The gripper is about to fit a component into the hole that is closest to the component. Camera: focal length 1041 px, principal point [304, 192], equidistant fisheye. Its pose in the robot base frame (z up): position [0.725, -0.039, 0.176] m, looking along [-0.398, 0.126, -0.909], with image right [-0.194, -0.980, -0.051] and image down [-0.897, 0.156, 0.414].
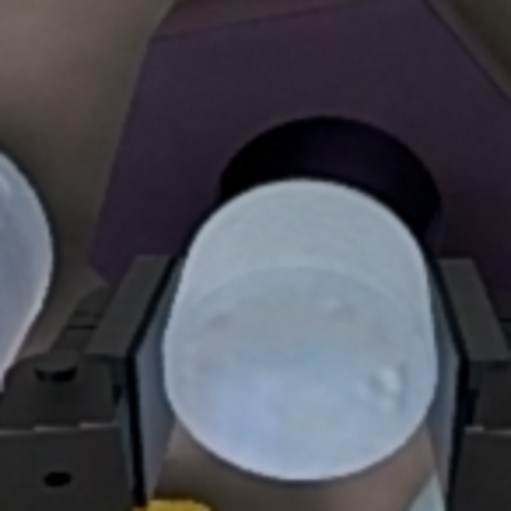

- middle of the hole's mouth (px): [326, 227]
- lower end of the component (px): [305, 287]
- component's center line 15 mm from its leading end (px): [301, 341]
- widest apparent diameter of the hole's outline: 235 px
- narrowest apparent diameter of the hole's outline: 212 px
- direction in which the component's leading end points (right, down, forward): [0.05, -0.43, 0.90]
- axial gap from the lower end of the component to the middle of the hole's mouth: 12.1 mm
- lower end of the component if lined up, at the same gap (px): [323, 263]
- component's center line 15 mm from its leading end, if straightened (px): [300, 339]
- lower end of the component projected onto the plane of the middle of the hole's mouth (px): [309, 250]
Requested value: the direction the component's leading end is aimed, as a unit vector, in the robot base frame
[0.02, 0.00, -1.00]
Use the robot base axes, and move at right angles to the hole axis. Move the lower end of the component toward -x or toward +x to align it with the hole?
+x
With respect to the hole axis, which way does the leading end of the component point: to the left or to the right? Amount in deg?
0°
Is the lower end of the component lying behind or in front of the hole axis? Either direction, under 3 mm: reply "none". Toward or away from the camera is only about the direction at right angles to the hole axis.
behind
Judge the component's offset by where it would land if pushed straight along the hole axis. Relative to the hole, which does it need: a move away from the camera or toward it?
toward
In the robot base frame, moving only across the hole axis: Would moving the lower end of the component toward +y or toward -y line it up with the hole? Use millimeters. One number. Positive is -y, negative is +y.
3.5
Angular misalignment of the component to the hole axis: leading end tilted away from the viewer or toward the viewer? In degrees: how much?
1° toward
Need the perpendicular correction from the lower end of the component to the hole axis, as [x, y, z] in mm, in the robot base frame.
[3.7, -3.5, 0.0]
